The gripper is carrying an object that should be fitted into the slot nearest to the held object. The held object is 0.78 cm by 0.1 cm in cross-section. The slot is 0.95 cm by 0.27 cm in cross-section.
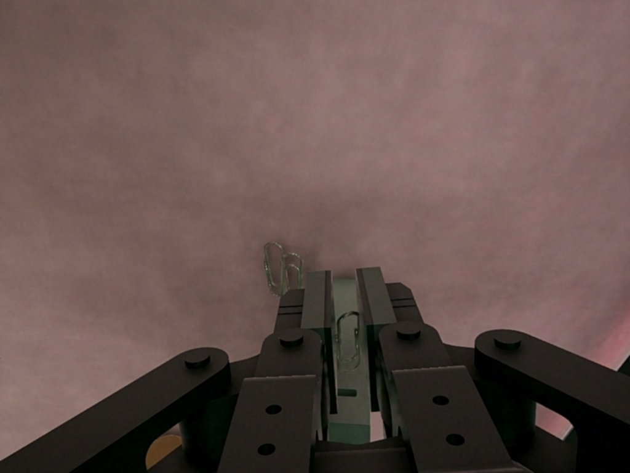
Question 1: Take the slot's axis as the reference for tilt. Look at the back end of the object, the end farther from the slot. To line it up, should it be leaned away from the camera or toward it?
Away
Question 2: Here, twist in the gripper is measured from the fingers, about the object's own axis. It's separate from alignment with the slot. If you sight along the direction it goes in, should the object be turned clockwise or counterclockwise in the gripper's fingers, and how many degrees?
Clockwise, 18.6 degrees
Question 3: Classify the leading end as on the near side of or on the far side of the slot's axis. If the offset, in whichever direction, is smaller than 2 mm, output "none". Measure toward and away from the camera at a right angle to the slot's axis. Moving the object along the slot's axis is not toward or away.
none
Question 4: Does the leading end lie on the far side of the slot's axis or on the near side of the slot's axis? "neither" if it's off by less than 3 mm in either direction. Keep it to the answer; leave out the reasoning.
neither
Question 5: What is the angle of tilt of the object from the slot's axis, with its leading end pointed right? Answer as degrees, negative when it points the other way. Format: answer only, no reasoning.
1.0
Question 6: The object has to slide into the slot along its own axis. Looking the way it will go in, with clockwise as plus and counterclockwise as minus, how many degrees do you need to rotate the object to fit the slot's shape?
+25.3°
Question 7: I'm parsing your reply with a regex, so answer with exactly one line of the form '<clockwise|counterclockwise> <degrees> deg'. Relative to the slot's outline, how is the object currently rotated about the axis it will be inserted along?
counterclockwise 25.3 deg
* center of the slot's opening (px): (341, 392)
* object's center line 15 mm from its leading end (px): (348, 342)
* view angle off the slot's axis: 33.3°
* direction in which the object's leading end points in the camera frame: [0.07, 0.71, 0.70]
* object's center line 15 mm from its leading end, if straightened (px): (349, 340)
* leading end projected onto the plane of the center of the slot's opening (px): (350, 391)
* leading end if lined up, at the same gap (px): (341, 372)
